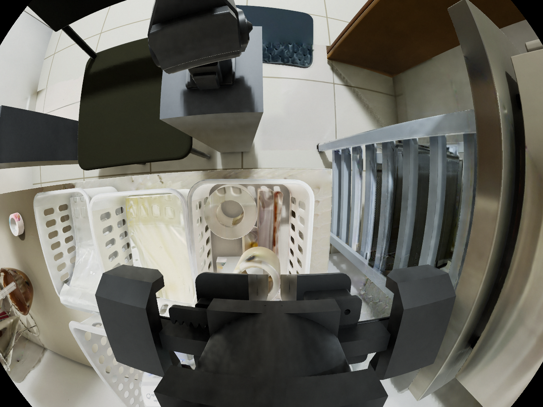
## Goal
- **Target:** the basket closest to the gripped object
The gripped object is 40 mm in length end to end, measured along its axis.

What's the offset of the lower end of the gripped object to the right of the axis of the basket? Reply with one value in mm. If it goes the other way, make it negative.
6.6
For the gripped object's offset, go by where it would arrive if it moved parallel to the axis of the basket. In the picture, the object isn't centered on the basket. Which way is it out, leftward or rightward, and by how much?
Rightward, 6.6 mm
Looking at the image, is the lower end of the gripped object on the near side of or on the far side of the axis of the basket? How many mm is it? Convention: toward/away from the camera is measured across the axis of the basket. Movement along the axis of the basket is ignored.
Far side, 2.0 mm
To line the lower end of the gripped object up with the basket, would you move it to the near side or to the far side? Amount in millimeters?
Near side, 2.0 mm
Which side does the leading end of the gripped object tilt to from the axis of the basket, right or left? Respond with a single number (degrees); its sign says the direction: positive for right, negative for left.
8
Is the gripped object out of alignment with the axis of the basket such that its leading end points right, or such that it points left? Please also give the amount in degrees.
Right, 8°
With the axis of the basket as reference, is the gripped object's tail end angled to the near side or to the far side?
Near side
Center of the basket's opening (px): (251, 260)
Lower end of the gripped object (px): (259, 266)
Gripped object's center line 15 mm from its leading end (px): (258, 272)
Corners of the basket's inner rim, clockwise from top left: (190, 183), (311, 184), (302, 315), (203, 318)
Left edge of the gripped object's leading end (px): (239, 267)
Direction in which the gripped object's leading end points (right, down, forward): [0.03, -0.07, 1.00]
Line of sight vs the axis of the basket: 25°
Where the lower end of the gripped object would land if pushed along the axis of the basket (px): (258, 261)
